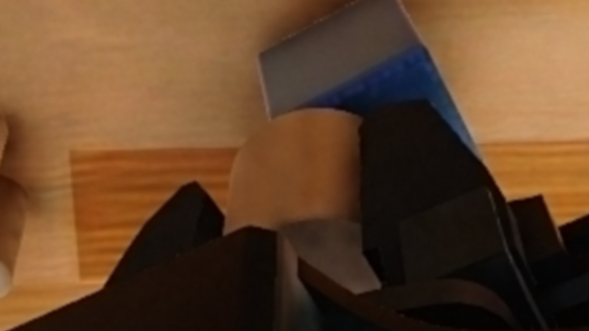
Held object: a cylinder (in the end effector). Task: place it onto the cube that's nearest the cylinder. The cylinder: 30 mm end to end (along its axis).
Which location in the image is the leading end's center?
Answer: [319, 183]

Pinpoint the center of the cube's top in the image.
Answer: [386, 157]

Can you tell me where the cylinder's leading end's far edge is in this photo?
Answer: [341, 250]

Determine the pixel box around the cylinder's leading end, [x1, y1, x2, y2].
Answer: [231, 106, 406, 253]

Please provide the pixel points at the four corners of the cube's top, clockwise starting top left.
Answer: [266, 131], [425, 46], [495, 181], [351, 256]

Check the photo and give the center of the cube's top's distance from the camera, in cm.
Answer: 16.1 cm

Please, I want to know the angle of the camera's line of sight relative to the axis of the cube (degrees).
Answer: 34°

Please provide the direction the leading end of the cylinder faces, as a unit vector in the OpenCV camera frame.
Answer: [-0.08, -0.50, 0.86]

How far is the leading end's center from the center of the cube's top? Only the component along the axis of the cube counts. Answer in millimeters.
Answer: 2.4 mm

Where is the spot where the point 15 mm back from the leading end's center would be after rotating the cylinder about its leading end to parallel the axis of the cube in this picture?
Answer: [332, 236]

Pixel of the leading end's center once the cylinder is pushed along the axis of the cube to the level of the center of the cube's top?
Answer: [317, 175]

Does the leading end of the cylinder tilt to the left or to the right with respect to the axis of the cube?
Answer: Right

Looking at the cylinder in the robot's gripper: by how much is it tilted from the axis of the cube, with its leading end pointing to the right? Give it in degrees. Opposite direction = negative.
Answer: 7

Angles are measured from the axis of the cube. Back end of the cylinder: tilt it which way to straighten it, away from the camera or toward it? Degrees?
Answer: Away from the camera, 2°

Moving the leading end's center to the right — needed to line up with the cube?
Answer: Yes

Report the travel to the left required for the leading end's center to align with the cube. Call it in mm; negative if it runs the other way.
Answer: -12.0
